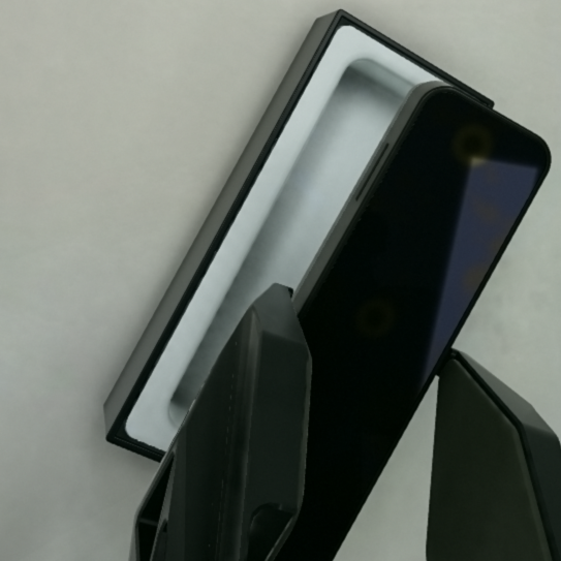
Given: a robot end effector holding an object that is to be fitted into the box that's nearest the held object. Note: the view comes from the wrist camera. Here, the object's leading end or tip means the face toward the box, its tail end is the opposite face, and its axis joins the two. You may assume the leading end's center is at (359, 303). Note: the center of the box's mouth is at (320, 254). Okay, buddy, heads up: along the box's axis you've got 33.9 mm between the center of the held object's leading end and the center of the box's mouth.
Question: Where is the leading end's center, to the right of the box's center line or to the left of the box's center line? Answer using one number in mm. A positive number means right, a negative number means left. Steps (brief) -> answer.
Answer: Leading end at (359, 303), box at (320, 254)
Gap along the axis ≈ 33.9 mm
Pushed straight in, it lands at (312, 271)
Its miss has a component of 7.7 px left
Scale that way ≈ 4.31 px/mm
Offset = 7.7 / 4.31 = 1.8 mm
Answer: -1.8

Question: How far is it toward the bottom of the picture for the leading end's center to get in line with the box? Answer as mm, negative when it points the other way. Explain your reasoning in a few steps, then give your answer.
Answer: Leading end at (359, 303), box at (320, 254)
Gap along the axis ≈ 33.9 mm
Pushed straight in, it lands at (312, 271)
Its miss has a component of 16.6 px toward the bottom of the picture
Scale that way ≈ 4.53 px/mm
Offset = 16.6 / 4.53 = 3.7 mm
Answer: -3.7

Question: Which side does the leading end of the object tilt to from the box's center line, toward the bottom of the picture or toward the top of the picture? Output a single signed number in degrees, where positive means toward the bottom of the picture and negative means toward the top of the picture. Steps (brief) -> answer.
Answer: Leading end at (359, 303)
10 mm back along its center line: (368, 324)
If it were straight, that would be at (377, 315)
The difference has a component of 9.1 px toward the bottom of the picture
At about 5.83 px/mm, that's 9.1 / 5.83 = 1.6 mm
Its tail end leans asin(1.6 / 10) = 9° that way, so its leading end points toward the top of the picture
Answer: -9

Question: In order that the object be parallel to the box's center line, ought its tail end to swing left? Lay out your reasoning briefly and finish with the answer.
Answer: Leading end at (359, 303)
10 mm back along its center line: (368, 324)
If it were straight, that would be at (377, 315)
The difference has a component of 8.3 px left
At about 5.39 px/mm, that's 8.3 / 5.39 = 1.5 mm
Its tail end leans asin(1.5 / 10) = 9° that way, so its leading end points right
Answer: no

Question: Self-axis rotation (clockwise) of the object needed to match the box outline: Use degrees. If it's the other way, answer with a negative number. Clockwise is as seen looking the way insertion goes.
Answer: +1

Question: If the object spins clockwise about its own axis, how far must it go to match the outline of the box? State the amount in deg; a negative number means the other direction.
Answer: +1
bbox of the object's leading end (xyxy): [184, 73, 524, 531]
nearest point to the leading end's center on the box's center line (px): (368, 282)
